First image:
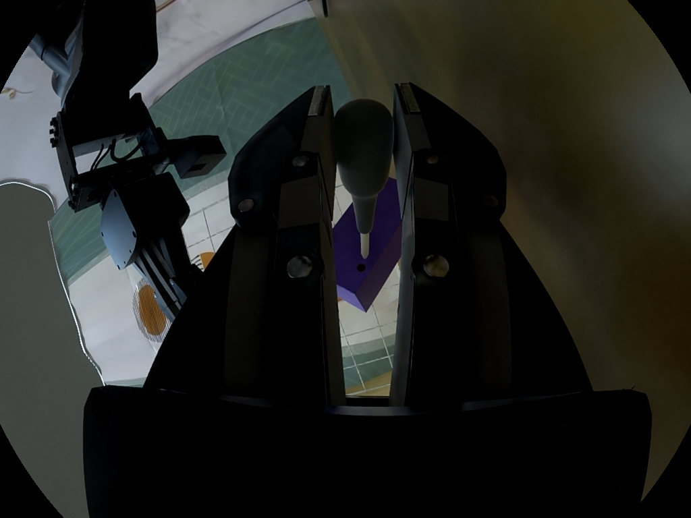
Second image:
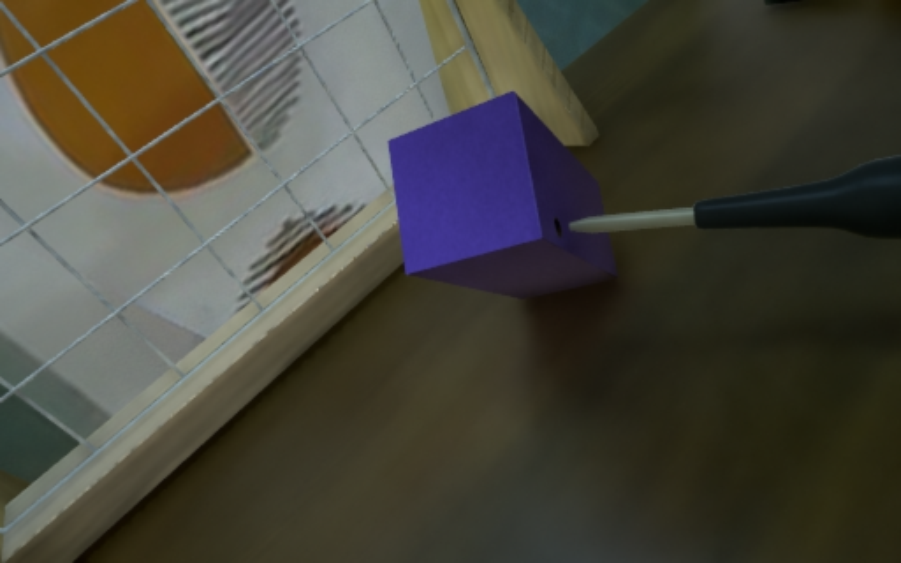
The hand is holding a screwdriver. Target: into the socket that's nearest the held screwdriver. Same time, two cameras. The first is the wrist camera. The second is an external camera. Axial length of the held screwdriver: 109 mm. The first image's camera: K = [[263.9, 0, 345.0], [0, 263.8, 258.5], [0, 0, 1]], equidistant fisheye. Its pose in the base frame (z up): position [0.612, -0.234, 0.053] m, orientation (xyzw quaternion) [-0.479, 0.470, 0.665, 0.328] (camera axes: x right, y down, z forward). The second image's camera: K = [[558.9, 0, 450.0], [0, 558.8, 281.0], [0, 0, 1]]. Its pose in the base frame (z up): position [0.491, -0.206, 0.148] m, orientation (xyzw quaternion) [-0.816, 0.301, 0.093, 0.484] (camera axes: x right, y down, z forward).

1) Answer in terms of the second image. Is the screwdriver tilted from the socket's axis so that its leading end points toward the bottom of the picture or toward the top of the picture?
up

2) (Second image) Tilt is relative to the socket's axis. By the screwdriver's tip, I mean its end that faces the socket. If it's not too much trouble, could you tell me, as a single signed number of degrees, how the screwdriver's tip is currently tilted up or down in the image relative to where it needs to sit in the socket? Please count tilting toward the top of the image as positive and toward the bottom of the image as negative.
+10°

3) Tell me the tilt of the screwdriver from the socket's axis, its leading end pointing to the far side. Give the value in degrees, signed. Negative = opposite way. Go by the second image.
-1

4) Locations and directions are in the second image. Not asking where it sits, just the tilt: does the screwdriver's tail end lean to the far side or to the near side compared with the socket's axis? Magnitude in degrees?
far side, 1 degree

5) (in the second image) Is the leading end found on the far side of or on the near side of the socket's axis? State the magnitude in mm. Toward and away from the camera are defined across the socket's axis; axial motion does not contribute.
far side, 7.1 mm

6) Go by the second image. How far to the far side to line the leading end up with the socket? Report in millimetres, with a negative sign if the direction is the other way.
-7.1
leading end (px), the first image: (364, 257)
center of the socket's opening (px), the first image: (361, 267)
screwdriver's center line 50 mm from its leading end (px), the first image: (364, 211)
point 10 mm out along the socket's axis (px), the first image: (358, 260)
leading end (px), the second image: (570, 226)
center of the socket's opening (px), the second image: (558, 227)
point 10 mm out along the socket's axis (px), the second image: (592, 218)
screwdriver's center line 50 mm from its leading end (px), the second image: (759, 209)
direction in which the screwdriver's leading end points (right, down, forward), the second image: [-0.91, 0.05, 0.41]
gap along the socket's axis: 1.7 mm
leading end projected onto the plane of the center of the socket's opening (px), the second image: (564, 228)
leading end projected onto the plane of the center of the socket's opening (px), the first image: (365, 258)
